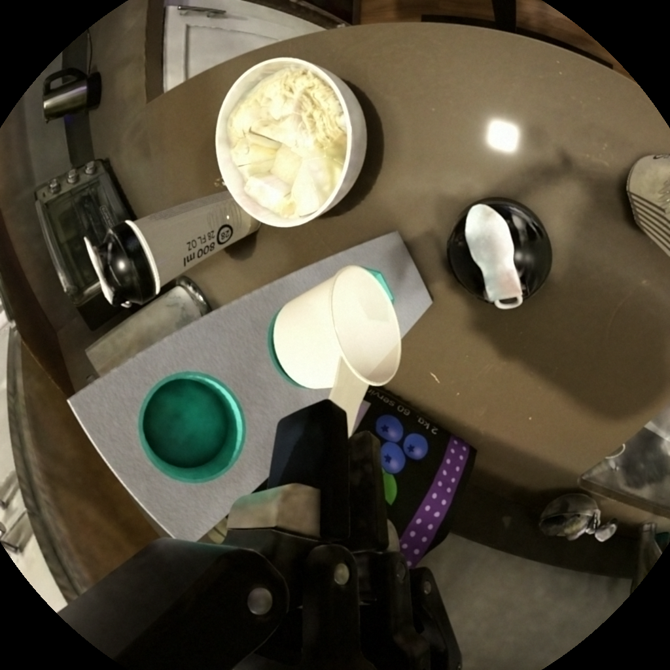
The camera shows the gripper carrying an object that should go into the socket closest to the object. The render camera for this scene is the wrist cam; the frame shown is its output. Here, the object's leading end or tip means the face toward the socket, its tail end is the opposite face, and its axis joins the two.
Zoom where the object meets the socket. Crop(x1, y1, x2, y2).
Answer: crop(180, 230, 400, 450)
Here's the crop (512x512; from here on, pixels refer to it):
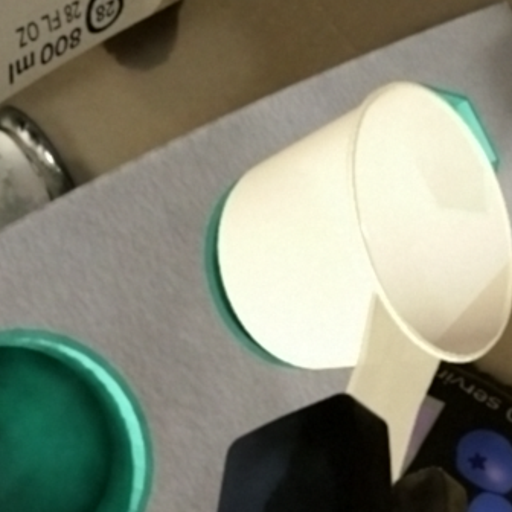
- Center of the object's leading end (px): (299, 262)
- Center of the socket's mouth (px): (297, 264)
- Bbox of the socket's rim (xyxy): [212, 172, 369, 360]
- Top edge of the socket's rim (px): (269, 173)
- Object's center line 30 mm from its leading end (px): (416, 226)
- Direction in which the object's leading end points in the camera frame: [-0.75, 0.23, 0.62]
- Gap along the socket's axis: 19 mm
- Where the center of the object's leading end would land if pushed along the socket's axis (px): (253, 277)
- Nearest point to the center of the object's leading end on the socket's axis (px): (346, 249)
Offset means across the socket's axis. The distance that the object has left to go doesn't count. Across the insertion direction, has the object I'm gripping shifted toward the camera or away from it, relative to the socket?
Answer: It has shifted toward the camera.
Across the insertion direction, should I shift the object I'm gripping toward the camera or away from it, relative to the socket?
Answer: I should shift it away from the camera.
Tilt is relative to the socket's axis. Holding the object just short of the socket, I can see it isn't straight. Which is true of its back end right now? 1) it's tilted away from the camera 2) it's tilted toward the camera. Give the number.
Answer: 1
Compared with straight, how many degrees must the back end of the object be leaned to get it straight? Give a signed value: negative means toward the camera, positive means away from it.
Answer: -8.8°
